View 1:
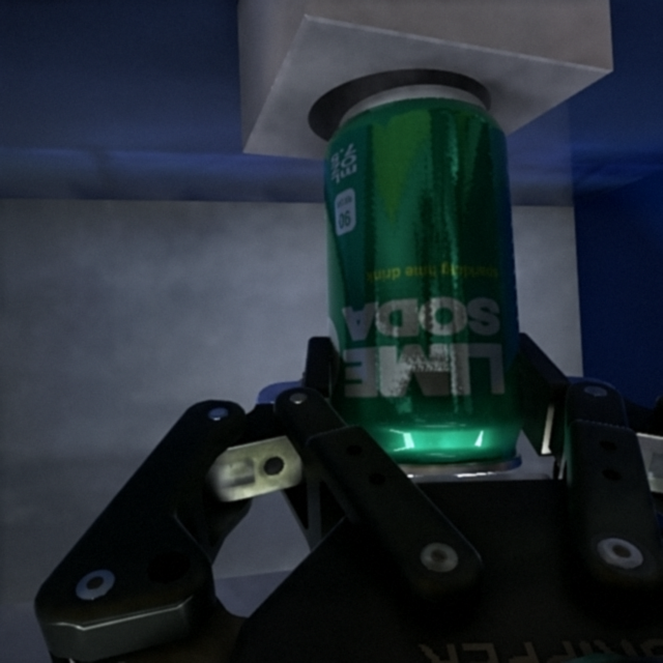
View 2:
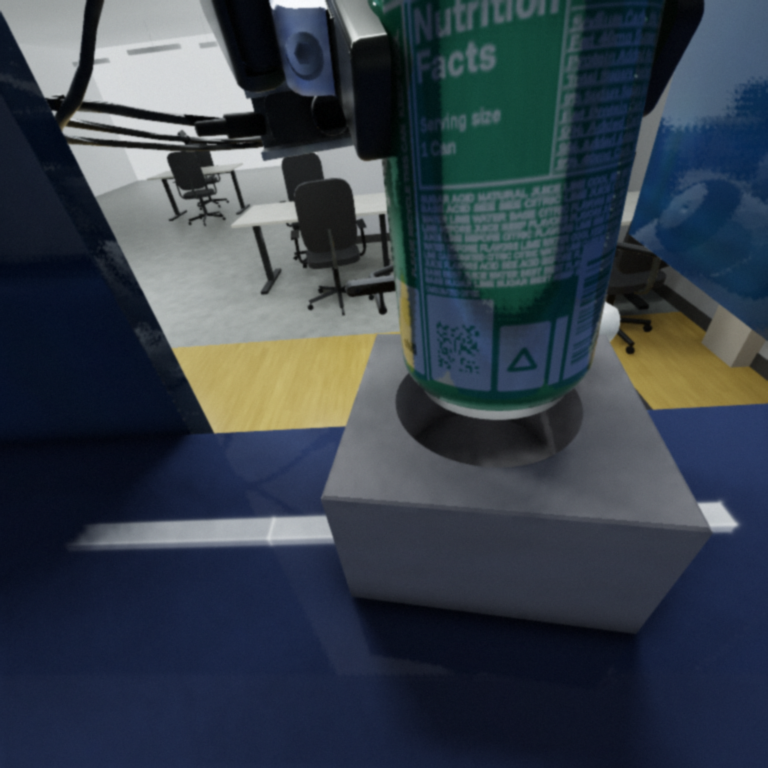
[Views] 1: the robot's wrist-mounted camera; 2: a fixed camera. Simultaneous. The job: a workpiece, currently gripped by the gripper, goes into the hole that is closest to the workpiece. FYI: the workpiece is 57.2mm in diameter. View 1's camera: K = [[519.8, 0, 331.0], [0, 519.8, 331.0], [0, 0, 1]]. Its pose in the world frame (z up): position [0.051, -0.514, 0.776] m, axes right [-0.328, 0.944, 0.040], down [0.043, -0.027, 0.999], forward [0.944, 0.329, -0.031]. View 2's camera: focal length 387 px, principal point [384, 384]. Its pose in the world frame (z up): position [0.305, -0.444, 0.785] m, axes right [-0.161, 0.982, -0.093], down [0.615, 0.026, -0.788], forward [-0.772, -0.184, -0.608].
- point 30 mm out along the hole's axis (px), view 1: [401, 207]
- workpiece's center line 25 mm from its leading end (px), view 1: [414, 200]
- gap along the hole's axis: 4.9 mm

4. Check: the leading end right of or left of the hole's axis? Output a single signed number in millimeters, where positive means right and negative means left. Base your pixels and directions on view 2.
1.6
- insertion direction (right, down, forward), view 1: [-0.04, -1.00, 0.03]
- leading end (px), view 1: [411, 125]
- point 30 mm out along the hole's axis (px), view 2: [491, 316]

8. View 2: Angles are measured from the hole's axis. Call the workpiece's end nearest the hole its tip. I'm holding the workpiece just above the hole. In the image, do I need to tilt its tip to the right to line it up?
No

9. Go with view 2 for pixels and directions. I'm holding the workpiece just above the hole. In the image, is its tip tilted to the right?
Yes
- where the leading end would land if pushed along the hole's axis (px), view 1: [410, 110]
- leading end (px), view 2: [491, 376]
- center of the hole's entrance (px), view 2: [484, 397]
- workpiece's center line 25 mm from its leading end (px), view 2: [494, 305]

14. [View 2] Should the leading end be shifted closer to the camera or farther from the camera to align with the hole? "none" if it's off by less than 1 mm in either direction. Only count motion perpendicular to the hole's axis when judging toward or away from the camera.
closer

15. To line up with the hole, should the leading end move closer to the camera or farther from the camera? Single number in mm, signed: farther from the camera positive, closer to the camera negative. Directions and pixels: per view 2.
-5.3
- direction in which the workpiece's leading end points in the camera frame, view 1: [-0.03, -0.99, 0.11]
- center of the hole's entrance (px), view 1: [397, 116]
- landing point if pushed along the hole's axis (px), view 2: [490, 387]

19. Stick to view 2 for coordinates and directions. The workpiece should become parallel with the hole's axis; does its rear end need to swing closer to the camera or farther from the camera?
closer

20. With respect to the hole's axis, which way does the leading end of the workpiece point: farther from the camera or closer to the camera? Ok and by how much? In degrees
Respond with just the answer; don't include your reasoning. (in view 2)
4° closer
